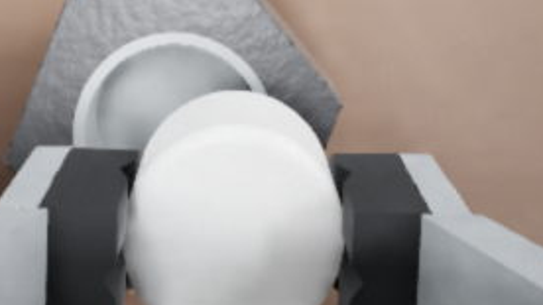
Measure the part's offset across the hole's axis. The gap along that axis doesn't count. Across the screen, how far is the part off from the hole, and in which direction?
11.4 mm to the right
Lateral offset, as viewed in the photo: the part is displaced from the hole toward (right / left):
Right
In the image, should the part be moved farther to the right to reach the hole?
No
